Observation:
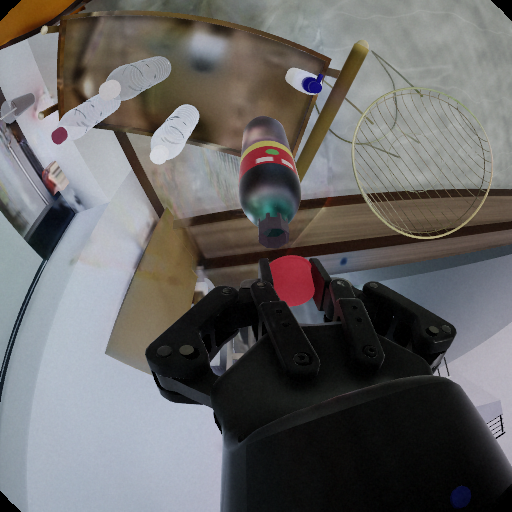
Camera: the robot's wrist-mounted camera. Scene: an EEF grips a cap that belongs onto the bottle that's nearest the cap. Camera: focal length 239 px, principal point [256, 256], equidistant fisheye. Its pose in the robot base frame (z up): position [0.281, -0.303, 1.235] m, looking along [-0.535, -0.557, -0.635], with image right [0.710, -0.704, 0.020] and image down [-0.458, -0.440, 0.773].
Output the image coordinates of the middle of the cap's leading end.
[288, 271]
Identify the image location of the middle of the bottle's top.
[273, 238]
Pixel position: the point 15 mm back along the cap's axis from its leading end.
[291, 288]
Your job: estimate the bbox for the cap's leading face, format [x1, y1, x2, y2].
[265, 254, 311, 285]
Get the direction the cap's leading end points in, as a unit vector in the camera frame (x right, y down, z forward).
[-0.03, -0.72, 0.69]
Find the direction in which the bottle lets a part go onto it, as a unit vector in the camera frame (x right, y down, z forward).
[-0.02, -0.77, 0.63]
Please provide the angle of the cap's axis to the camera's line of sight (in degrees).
51
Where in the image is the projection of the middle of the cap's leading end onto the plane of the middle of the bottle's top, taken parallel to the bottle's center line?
[284, 236]
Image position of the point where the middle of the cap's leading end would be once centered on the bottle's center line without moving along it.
[276, 272]
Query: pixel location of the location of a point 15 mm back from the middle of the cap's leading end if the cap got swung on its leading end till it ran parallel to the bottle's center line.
[291, 289]
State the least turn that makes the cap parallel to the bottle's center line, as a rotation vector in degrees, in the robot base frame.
[3, -3, 0]
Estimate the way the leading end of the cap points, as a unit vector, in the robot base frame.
[-0.06, -0.05, -1.00]
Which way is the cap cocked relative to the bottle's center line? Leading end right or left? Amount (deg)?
1° left
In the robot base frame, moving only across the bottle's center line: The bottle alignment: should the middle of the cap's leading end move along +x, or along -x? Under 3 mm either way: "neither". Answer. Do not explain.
-x
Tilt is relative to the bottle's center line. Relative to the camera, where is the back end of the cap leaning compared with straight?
Toward the camera
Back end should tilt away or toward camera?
away
